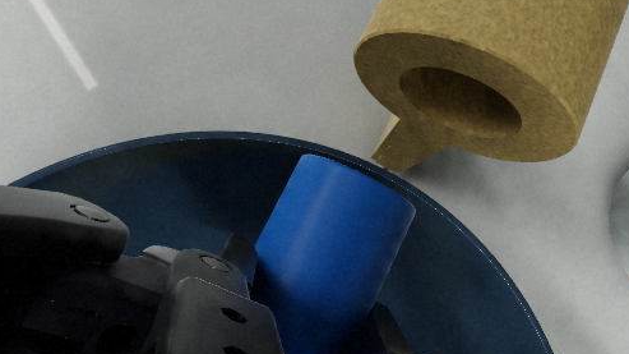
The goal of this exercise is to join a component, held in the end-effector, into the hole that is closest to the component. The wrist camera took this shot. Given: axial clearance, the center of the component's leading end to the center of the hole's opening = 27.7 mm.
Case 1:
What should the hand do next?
Tilt the component's rear end 4 deg toward the camera, pivoting on its leading end. Shift the component 13.6 mm right and 1.8 mm toward the camera. Then push it straight in.
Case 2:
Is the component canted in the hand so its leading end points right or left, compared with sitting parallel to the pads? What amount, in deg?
0 deg
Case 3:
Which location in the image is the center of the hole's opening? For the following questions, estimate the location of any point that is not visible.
(458, 105)
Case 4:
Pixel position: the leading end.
(358, 183)
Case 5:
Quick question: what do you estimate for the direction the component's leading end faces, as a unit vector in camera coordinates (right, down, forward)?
[0.43, -0.88, 0.21]
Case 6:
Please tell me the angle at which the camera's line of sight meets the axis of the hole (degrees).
66
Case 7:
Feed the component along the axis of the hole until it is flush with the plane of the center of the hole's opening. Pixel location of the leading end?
(406, 84)
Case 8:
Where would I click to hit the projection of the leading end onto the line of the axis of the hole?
(413, 206)
